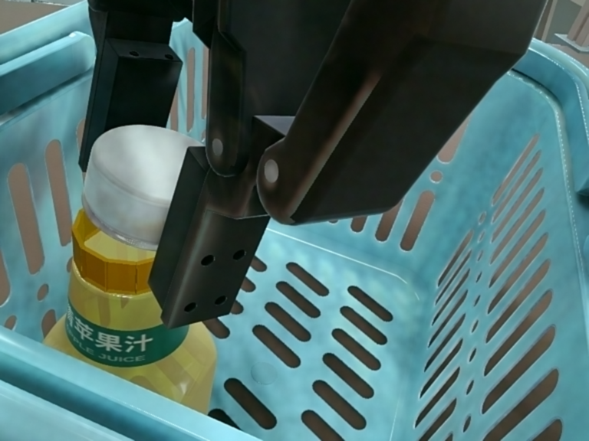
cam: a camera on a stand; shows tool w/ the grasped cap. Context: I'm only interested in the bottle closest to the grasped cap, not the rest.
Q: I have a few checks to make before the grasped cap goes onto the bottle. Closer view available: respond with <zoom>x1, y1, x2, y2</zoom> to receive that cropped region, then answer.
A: <zoom>0, 50, 300, 350</zoom>
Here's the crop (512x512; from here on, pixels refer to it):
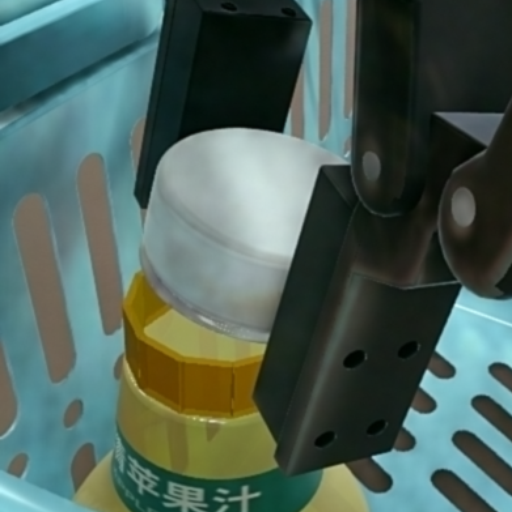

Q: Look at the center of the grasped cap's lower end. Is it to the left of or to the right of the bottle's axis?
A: right

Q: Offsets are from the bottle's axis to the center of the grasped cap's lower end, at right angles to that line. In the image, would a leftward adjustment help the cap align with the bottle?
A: Yes

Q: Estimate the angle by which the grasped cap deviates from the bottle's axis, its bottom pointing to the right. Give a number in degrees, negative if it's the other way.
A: -9.5

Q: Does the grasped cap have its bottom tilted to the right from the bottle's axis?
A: no

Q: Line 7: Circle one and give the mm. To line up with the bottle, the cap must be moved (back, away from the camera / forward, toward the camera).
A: Forward, toward the camera, 2 mm

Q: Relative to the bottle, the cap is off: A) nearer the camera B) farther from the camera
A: B

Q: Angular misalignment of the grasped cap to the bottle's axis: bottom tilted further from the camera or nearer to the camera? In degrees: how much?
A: nearer, 0.9 deg
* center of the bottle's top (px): (224, 300)
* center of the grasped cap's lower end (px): (257, 268)
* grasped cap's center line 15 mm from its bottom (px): (277, 199)
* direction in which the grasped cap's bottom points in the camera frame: [-0.36, 0.75, 0.55]
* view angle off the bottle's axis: 48.9 deg
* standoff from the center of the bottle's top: 0.6 cm
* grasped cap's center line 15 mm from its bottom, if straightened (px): (261, 198)
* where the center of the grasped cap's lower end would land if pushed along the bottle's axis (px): (256, 296)
